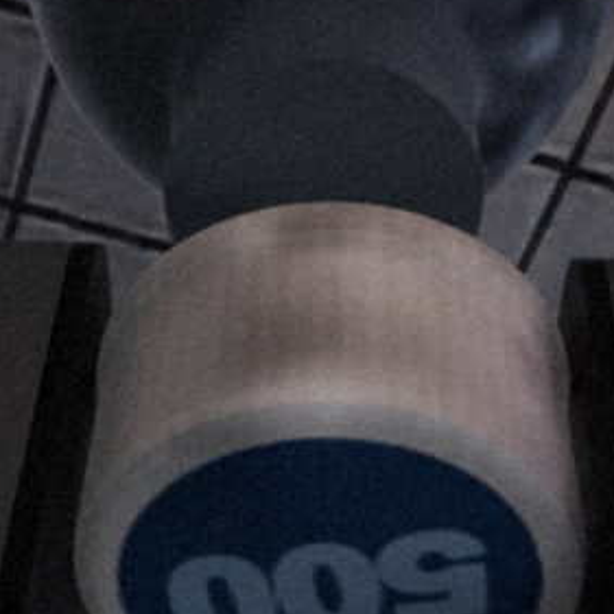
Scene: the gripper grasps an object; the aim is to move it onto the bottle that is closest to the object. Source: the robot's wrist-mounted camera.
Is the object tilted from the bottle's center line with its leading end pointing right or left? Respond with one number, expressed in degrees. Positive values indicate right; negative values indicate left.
0.8
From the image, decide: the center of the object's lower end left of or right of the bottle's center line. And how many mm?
0.6 mm right
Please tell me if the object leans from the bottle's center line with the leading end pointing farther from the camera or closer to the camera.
closer
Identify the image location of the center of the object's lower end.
(332, 386)
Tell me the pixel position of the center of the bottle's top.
(323, 201)
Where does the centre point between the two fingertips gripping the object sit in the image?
(333, 413)
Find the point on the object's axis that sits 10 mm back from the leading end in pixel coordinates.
(331, 498)
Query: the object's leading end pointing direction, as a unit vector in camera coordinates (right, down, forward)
[0.00, -0.61, 0.79]
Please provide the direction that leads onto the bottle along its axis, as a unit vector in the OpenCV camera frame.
[-0.01, -0.55, 0.83]
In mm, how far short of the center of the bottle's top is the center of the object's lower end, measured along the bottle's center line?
22.6 mm
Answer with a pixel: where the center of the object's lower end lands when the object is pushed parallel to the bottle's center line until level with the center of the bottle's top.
(331, 203)
